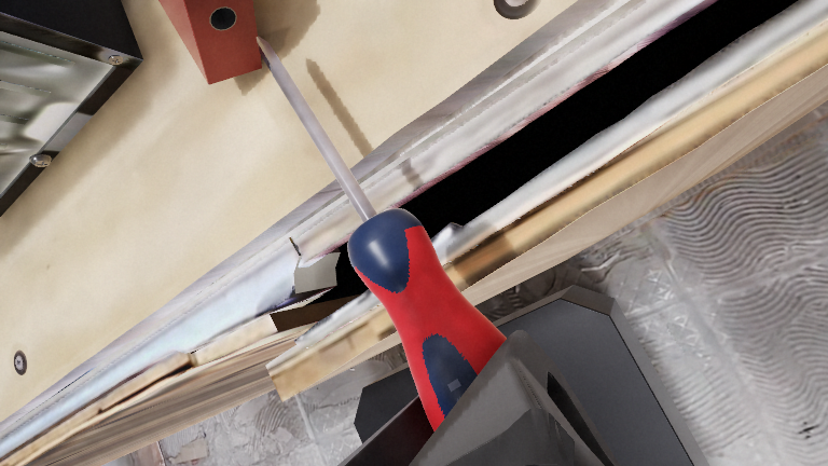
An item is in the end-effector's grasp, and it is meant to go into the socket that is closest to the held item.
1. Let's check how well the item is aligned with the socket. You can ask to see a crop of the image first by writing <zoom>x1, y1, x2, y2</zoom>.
<zoom>170, 0, 300, 130</zoom>
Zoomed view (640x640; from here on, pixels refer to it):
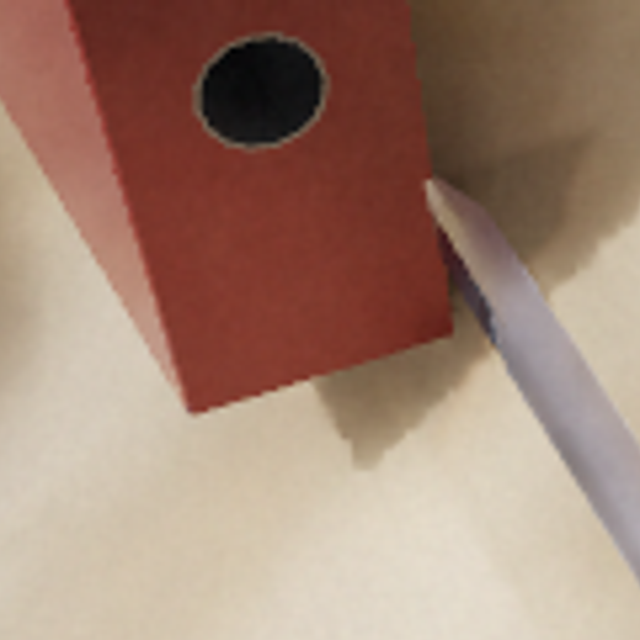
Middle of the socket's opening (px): (262, 93)
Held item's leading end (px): (430, 182)
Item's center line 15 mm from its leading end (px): (537, 352)
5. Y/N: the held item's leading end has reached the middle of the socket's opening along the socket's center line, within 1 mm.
No
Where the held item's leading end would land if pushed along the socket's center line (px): (368, 87)
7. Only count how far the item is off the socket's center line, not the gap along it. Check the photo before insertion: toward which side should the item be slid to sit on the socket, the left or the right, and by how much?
The left, 5.8 mm
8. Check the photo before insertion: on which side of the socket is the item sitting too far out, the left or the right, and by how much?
The right, 5.8 mm
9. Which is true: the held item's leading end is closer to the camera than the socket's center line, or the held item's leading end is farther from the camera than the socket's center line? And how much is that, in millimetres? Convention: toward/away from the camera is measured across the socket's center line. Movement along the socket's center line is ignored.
3.7 mm farther
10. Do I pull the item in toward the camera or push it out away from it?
Pull it in toward the camera, 3.7 mm.
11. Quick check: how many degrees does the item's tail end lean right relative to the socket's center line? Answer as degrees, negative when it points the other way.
-0.9
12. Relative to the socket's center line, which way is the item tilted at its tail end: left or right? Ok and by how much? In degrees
0.9° left
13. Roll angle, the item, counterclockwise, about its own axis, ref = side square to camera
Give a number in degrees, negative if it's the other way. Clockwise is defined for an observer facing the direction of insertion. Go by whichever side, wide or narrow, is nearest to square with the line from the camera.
-22.0
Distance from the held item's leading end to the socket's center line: 6.9 mm
